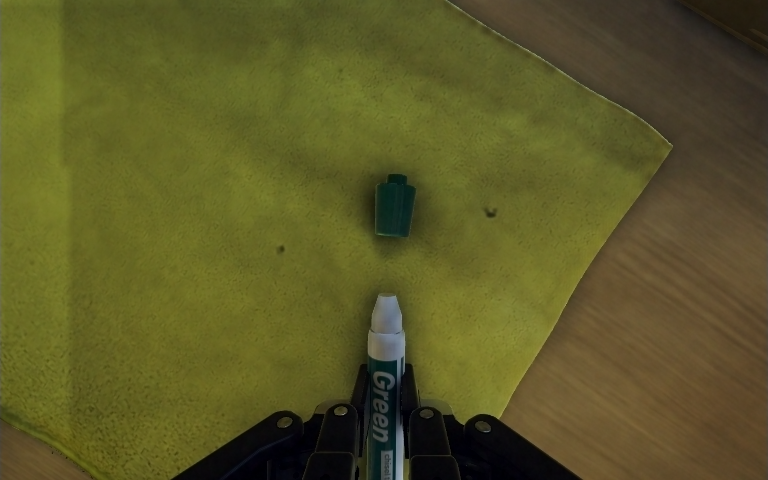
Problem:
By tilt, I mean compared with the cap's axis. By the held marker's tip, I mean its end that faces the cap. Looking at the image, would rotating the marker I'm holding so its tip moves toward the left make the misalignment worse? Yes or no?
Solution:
Yes
